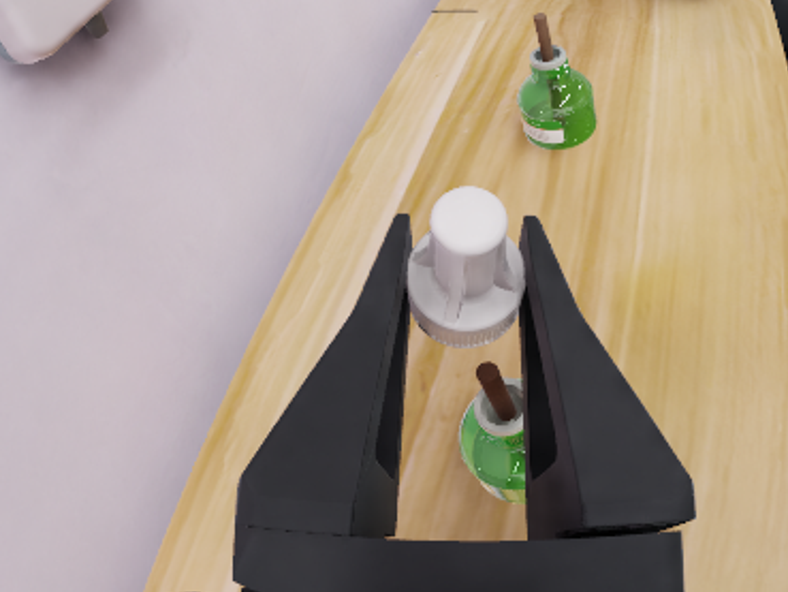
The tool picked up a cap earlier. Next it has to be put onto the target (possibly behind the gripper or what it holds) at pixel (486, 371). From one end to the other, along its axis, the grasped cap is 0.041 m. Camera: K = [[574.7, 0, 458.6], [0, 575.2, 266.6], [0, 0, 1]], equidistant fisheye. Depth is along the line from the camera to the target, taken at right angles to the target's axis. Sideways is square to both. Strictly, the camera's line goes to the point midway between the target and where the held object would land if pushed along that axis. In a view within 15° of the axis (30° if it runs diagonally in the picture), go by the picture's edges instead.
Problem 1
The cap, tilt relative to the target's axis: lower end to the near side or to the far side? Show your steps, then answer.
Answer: Lower end at (464, 293)
30 mm back along its center line: (467, 242)
If it were straight, that would be at (431, 217)
The difference has a component of 31.8 px to the near side
At about 3.4 px/mm, that's 31.8 / 3.4 = 9.4 mm
Its upper end leans asin(9.4 / 30) = 18° that way, so its lower end points to the far side
So: Far side
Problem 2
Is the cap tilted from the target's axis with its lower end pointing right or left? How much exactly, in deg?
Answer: Left, 9 degrees
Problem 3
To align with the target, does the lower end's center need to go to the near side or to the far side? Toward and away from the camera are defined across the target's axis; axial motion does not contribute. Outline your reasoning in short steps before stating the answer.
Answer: Lower end at (464, 293), target at (486, 371)
Gap along the axis ≈ 36.2 mm
Pushed straight on, it lands at (493, 357)
Its miss has a component of 9.4 px to the far side
Scale that way ≈ 2.82 px/mm
Offset = 9.4 / 2.82 = 3.3 mm
So: Near side
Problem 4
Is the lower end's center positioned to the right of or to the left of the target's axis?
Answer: Right
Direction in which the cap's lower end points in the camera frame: [-0.01, 0.40, 0.92]
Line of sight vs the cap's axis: 21 degrees
